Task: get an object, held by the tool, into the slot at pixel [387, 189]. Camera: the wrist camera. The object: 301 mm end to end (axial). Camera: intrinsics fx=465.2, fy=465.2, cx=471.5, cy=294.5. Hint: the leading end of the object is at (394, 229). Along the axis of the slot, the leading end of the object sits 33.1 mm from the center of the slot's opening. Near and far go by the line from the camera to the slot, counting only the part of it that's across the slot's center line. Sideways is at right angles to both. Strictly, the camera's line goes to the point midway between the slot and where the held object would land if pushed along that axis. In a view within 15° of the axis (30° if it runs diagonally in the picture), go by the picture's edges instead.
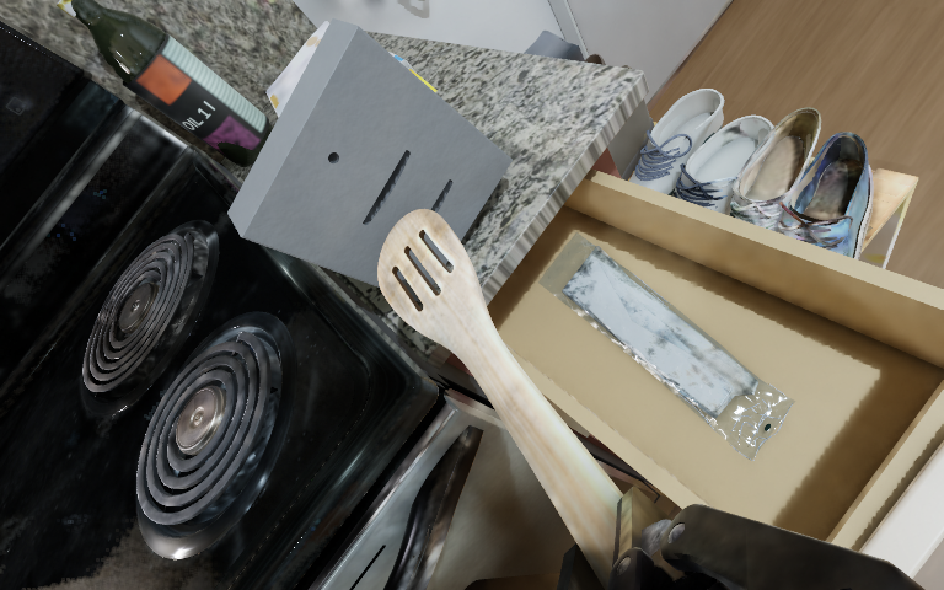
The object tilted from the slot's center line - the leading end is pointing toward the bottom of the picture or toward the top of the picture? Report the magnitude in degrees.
up, 8°

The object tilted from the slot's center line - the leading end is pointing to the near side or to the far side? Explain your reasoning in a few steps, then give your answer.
Leading end at (394, 229)
50 mm back along its center line: (424, 273)
If it were straight, that would be at (434, 266)
The difference has a component of 2.0 px to the near side
At about 1.33 px/mm, that's 2.0 / 1.33 = 1.5 mm
Its rear end leans asin(1.5 / 50) = 2° that way, so its leading end points to the far side
=> far side

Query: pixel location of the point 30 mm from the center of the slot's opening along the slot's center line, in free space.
(408, 206)

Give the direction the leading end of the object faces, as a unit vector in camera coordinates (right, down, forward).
[-0.45, -0.59, 0.67]

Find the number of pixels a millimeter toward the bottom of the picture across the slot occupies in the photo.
1.5

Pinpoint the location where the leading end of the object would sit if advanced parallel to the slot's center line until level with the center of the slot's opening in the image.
(371, 209)

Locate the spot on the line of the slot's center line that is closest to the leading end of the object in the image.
(411, 207)
